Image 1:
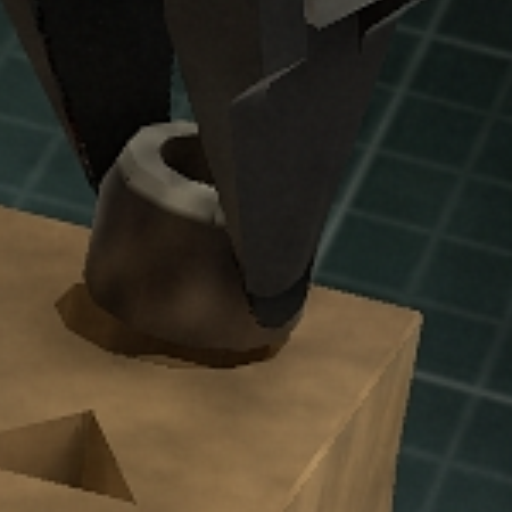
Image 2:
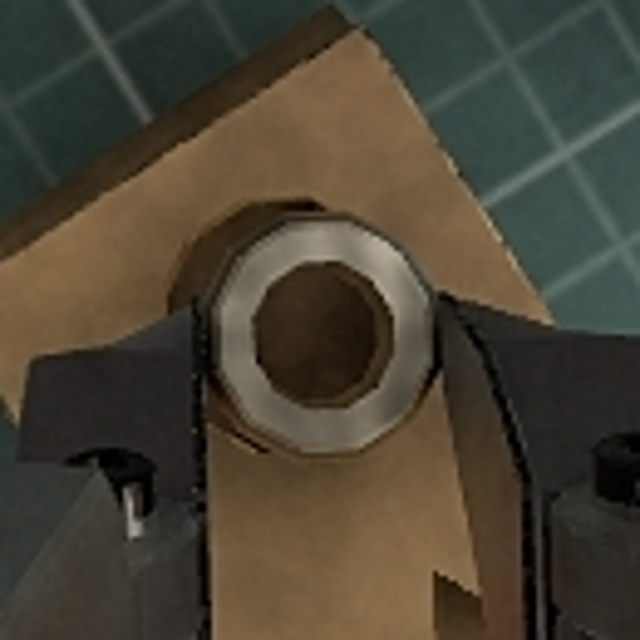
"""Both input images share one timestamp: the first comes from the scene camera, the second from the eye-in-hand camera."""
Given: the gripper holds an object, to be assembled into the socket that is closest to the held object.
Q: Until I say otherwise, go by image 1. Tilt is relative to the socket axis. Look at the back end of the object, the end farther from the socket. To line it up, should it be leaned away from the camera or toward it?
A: Away
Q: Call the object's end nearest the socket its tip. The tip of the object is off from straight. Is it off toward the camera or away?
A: away
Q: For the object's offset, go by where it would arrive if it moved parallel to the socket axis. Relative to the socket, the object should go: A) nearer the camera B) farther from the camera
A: B
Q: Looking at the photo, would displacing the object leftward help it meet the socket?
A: Yes
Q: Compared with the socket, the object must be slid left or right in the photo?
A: Left
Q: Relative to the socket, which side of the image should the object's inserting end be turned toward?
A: Right
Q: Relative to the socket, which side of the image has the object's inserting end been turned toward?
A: Left
